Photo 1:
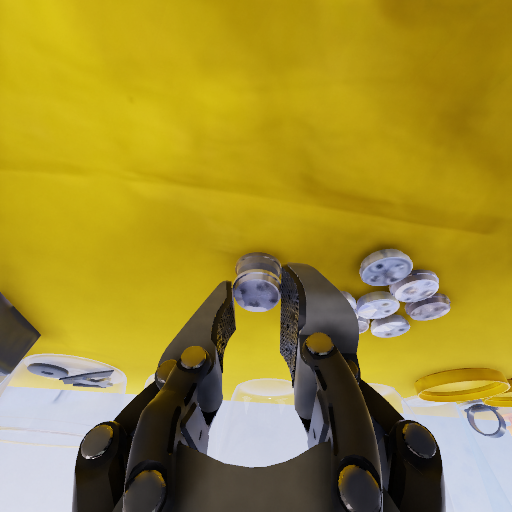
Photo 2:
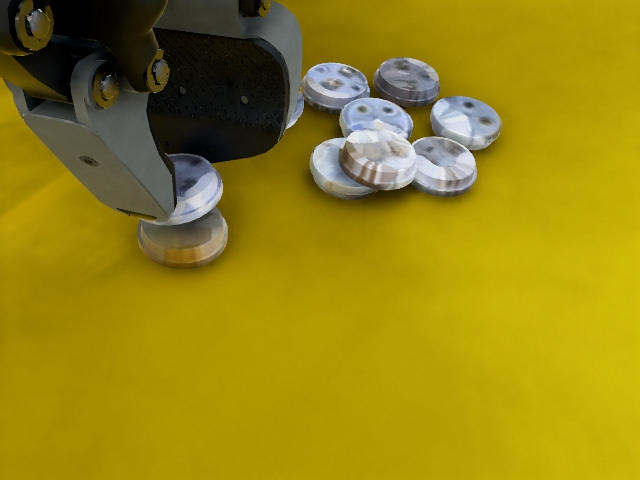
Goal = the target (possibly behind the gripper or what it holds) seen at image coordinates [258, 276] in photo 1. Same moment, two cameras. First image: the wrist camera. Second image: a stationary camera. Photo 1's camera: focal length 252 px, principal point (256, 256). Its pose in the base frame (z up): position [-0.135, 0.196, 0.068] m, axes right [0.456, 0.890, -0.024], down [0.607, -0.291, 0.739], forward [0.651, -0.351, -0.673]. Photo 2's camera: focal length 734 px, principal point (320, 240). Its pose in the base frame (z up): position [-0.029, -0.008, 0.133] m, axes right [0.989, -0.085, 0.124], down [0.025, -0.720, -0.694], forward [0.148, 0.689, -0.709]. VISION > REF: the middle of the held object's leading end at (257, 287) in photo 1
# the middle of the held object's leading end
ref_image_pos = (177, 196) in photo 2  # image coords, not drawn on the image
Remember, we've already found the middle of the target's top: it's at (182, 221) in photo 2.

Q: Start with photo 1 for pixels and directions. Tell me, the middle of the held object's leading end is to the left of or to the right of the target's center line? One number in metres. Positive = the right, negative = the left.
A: 0.000

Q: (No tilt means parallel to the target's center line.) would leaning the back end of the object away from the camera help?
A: yes

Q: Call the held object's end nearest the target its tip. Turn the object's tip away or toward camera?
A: toward

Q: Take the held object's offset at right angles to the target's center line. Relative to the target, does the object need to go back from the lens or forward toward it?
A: Back from the lens, 2 mm.

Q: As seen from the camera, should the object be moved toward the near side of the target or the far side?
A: far
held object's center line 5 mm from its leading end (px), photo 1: (257, 294)
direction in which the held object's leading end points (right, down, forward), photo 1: [0.04, -0.58, 0.82]
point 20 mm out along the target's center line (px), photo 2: (182, 168)
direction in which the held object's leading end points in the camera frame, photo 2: [0.08, 0.74, 0.66]
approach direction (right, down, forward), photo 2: [-0.12, 0.69, 0.71]
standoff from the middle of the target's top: 0.009 m
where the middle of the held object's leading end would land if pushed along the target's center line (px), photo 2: (177, 219)
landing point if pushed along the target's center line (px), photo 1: (257, 274)

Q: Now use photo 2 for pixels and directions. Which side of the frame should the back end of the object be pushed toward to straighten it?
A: Right
